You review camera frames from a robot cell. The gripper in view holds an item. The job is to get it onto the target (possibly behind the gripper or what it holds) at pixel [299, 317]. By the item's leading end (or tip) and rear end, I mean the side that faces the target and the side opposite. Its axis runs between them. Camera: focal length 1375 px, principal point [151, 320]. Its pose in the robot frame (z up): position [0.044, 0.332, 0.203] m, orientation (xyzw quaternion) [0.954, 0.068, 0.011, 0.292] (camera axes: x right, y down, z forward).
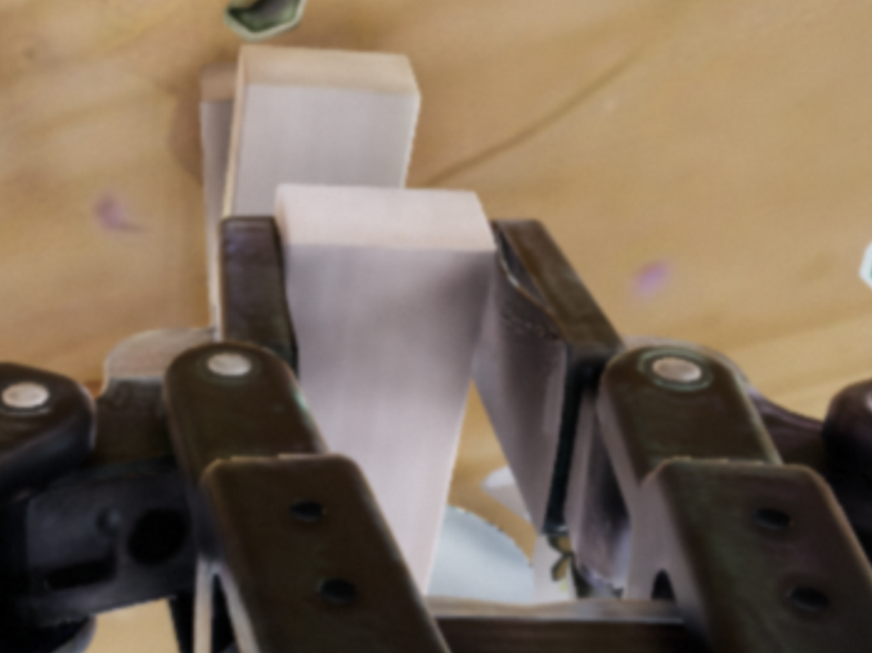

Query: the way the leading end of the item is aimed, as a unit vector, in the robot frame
[-0.01, 0.00, -1.00]
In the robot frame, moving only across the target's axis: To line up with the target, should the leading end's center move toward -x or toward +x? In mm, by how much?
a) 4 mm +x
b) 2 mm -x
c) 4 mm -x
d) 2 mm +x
c
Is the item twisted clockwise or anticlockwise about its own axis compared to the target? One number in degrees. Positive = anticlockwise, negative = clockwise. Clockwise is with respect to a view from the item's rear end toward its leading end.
1
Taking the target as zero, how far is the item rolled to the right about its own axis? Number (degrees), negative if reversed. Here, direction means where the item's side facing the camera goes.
-1
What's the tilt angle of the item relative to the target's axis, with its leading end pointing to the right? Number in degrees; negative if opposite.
-1
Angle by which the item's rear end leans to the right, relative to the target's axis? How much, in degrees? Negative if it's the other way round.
1
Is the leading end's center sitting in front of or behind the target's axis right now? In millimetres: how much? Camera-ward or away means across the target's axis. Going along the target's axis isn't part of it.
2 mm behind
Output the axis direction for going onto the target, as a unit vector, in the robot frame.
[0.00, 0.00, -1.00]
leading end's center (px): [341, 427]
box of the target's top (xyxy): [196, 81, 424, 510]
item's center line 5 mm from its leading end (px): [345, 450]
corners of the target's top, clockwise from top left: [242, 81], [424, 93], [345, 510], [196, 501]
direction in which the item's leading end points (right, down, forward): [0.01, -0.56, 0.83]
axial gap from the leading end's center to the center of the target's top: 25 mm
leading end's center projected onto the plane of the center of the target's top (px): [325, 324]
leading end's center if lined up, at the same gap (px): [312, 420]
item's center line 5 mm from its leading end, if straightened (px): [344, 450]
